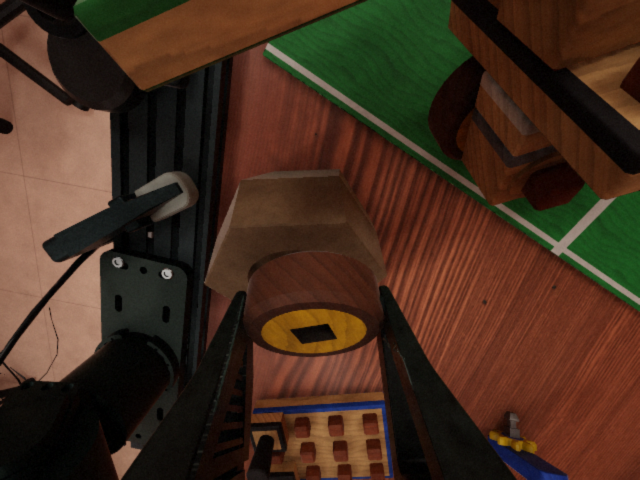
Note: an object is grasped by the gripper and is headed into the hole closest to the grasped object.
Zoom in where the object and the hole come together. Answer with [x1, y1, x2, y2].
[70, 30, 410, 370]
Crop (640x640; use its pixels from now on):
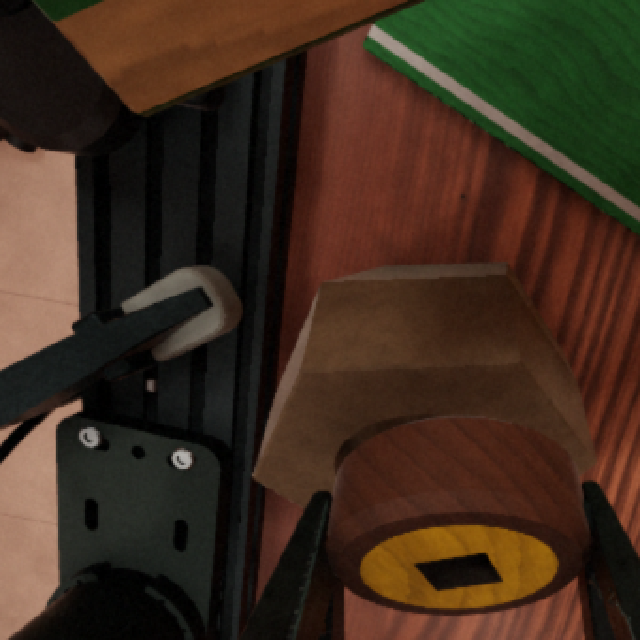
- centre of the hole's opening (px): (425, 472)
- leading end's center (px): (457, 483)
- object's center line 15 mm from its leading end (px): (459, 547)
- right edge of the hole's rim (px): (514, 470)
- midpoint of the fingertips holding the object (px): (458, 496)
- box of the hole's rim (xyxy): [334, 415, 514, 516]
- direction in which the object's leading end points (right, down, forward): [-0.03, -0.75, 0.66]
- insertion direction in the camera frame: [-0.05, -0.74, 0.67]
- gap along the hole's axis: 24 mm
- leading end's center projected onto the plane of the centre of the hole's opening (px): (455, 399)
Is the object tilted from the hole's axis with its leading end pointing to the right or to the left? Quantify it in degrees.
1° right
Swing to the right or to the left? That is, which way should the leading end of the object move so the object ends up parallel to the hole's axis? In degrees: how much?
1° left
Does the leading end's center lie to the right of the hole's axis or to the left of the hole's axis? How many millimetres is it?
8 mm right
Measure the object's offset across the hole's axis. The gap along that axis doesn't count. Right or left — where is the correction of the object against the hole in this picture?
Left
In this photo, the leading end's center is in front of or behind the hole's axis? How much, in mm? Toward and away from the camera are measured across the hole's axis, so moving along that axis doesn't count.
32 mm in front
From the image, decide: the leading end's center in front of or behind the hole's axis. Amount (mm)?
32 mm in front
